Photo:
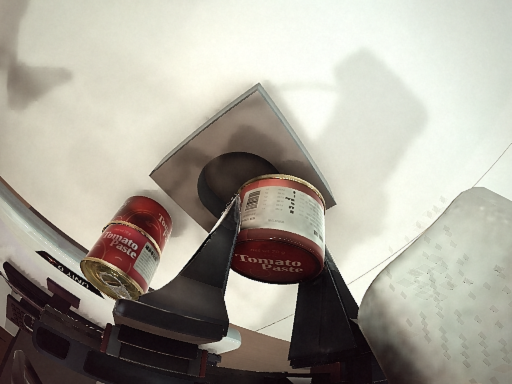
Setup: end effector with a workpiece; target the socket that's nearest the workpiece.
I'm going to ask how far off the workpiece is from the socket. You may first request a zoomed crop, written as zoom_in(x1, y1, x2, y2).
zoom_in(160, 70, 440, 350)
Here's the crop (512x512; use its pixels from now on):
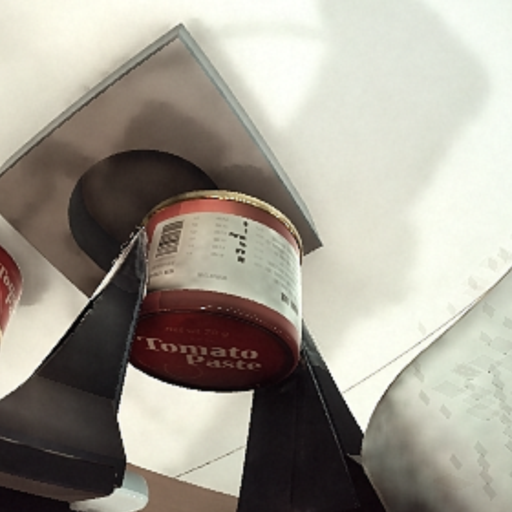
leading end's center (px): (219, 251)
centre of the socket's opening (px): (146, 223)
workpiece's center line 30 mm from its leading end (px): (207, 331)
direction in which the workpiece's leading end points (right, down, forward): [0.17, -0.71, 0.68]
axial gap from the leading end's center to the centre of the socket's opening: 9.8 mm
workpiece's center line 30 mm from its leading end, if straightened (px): (224, 317)
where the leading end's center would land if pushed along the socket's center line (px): (217, 234)
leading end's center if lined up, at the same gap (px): (143, 240)

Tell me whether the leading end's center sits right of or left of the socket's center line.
right

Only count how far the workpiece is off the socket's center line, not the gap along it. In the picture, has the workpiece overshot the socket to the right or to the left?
It has overshot to the right.

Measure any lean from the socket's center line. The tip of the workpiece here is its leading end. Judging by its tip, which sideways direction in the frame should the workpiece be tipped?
Left

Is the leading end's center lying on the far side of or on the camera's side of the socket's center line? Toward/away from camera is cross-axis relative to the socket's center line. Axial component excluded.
far side

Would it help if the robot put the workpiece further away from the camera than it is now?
No

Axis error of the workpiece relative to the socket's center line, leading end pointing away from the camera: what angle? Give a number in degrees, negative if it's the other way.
-13

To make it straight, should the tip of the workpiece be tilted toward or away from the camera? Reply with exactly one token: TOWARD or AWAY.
AWAY
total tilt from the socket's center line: 15 deg
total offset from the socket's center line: 24.8 mm
